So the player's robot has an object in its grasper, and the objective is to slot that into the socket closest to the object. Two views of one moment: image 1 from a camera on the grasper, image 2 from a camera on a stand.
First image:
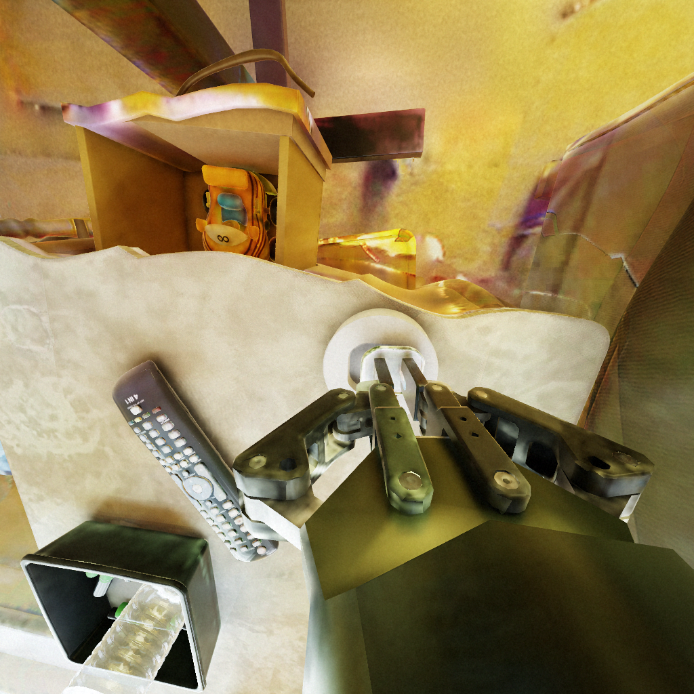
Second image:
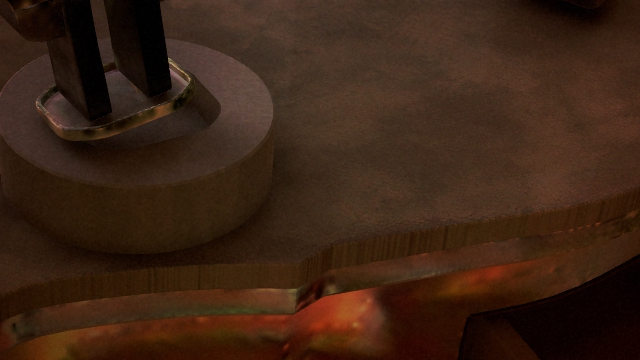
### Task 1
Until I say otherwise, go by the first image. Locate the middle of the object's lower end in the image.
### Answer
(391, 369)
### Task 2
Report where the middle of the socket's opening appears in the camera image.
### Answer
(378, 370)
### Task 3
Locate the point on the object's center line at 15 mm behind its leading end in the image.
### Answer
(394, 383)
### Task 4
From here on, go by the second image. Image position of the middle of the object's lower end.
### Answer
(117, 101)
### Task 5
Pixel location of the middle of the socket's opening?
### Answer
(137, 104)
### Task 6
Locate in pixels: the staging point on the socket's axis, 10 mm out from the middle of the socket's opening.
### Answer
(137, 73)
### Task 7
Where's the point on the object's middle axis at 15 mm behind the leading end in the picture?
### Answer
(105, 52)
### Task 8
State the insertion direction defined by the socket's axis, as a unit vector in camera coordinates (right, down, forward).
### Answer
[-0.08, 0.81, 0.59]
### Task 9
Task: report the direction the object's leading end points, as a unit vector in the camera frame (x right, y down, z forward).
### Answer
[0.14, 0.84, 0.52]
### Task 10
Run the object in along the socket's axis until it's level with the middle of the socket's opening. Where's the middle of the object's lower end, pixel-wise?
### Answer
(117, 117)
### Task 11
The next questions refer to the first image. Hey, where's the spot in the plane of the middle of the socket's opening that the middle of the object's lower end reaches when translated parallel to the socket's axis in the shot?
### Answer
(390, 367)
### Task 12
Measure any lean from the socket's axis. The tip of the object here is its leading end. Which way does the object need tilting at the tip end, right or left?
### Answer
Right
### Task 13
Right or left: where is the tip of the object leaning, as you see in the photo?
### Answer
left
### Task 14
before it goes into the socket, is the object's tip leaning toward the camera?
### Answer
yes
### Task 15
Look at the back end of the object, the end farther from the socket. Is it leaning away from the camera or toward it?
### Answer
Away
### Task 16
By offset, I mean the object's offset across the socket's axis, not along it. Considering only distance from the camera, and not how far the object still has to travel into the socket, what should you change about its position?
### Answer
Move it farther from the camera
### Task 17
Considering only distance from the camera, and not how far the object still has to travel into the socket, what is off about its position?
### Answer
It is too close to the camera
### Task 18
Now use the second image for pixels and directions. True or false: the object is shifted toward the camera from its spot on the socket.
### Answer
True
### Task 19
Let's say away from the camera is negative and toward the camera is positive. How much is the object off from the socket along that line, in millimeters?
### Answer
+6.4 mm
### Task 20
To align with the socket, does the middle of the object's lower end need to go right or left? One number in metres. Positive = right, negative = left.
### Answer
0.0055
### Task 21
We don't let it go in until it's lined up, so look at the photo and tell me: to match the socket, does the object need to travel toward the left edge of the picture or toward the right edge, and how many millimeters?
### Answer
Toward the right edge, 5.5 mm
